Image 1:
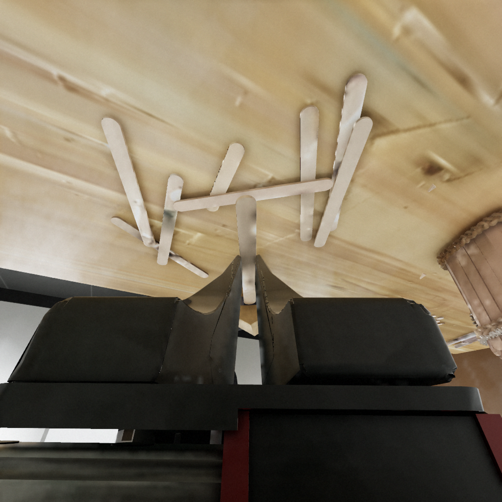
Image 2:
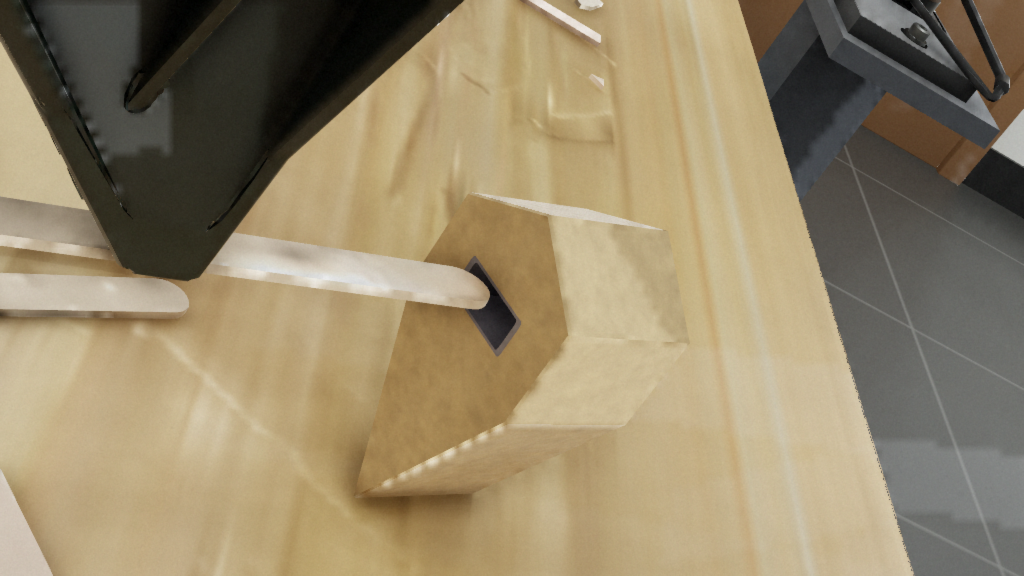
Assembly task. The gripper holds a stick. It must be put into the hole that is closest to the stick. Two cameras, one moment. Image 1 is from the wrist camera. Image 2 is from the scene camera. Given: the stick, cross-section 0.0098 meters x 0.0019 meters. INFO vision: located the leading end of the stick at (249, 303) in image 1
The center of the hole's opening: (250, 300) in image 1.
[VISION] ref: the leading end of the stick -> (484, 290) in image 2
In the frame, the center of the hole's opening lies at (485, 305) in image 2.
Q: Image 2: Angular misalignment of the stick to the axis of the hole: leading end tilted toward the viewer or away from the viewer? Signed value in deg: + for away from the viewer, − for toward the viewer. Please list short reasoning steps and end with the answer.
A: Leading end at (484, 290)
50 mm back along its center line: (223, 252)
If it were straight, that would be at (238, 269)
The difference has a component of 17.8 px away from the viewer
At about 3.78 px/mm, that's 17.8 / 3.78 = 4.7 mm
Its rear end leans asin(4.7 / 50) = 5° that way, so its leading end points toward the viewer
Answer: -5
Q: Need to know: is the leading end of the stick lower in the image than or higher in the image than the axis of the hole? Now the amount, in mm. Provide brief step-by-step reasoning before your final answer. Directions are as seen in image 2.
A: Leading end at (484, 290), hole at (485, 305)
Gap along the axis ≈ 3.0 mm
Pushed straight in, it lands at (497, 292)
Its miss has a component of 14.7 px toward the top of the picture
Scale that way ≈ 5.81 px/mm
Offset = 14.7 / 5.81 = 2.5 mm
Answer: 2.5 mm higher
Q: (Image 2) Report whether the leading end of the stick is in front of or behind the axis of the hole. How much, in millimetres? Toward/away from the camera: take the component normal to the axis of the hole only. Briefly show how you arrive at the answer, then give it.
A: Image 2: leading end at (484, 290), hole at (485, 305)
Image 1: leading end at (249, 303), hole at (250, 300)
Let g be the gap along the axis, d the offset away from image 2's camera, and s the offset downward in image 2
s ≈ -2.5 mm
In image 2 it looks 0.4 mm out along the axis: 0.73 g + 0.68 d = 0.4
In image 1 it looks -1.4 mm across the axis (right is positive): 0.9 d - 0.43 s = -1.4
Solving: g = 3.1 mm, d = -2.7 mm
Answer: 2.7 mm in front
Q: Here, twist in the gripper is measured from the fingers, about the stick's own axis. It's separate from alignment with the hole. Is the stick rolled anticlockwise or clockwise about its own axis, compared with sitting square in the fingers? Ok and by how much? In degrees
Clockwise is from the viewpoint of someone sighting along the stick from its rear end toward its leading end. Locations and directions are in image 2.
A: 6 degrees anticlockwise
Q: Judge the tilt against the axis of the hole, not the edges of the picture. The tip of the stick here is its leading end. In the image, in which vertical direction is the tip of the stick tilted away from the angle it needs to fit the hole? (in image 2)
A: Down
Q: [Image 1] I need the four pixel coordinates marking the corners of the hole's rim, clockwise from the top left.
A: (242, 297), (259, 296), (259, 304), (241, 304)
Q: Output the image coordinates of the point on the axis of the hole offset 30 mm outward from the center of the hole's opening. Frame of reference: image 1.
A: (246, 284)
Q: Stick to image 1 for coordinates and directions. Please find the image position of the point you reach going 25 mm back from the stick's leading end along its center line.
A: (249, 289)
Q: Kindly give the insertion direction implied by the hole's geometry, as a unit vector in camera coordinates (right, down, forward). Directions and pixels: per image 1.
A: [0.11, 0.58, 0.81]
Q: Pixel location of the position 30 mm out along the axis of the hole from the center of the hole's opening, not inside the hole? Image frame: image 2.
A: (348, 295)
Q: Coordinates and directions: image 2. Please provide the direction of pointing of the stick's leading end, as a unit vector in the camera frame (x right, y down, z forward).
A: [0.77, 0.12, 0.62]
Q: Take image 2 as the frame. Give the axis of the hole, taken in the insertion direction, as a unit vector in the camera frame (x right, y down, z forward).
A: [0.72, 0.06, 0.69]
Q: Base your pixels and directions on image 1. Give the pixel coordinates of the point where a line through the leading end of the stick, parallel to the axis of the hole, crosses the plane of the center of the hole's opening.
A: (250, 304)
